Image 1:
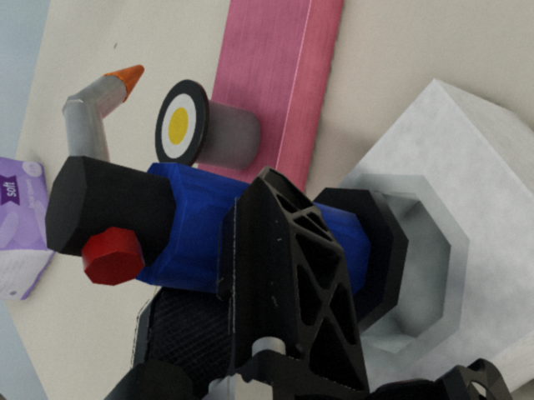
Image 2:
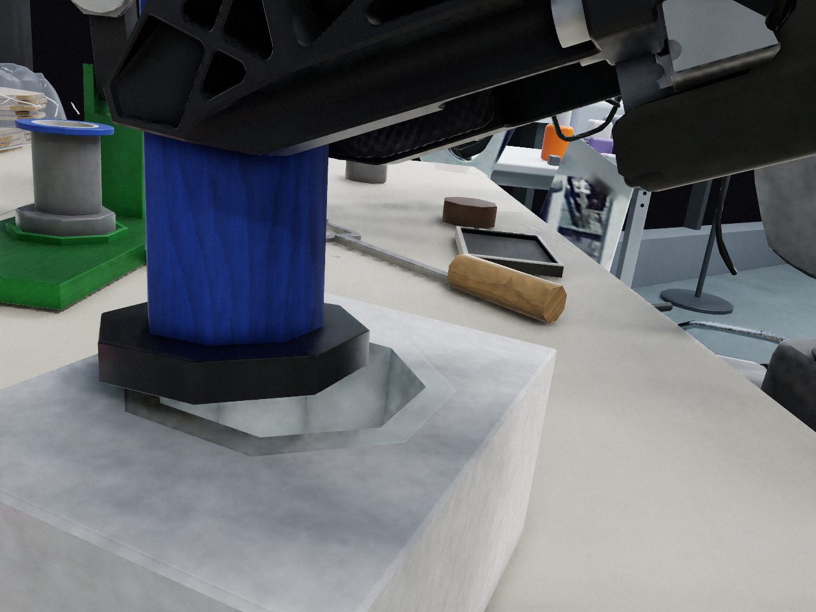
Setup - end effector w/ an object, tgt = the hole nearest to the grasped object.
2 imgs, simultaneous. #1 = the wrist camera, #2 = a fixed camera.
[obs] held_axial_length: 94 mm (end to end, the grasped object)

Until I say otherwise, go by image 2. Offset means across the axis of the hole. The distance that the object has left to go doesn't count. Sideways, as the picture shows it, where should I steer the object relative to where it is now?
Further right
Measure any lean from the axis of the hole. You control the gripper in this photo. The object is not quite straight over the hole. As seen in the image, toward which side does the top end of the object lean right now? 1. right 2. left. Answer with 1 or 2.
2
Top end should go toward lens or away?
toward
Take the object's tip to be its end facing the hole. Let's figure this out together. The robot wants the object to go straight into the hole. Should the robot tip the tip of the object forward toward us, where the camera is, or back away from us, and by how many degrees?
Back away from us, 5 degrees.
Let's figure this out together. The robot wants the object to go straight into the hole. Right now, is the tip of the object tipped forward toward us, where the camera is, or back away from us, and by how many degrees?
Forward toward us, 5 degrees.
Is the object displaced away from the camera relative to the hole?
No
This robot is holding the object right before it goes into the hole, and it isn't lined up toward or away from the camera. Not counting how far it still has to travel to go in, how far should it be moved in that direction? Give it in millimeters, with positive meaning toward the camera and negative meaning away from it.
-1.7 mm
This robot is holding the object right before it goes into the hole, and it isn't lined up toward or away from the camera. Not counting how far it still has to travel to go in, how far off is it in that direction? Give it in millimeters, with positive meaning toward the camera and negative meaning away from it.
+1.7 mm
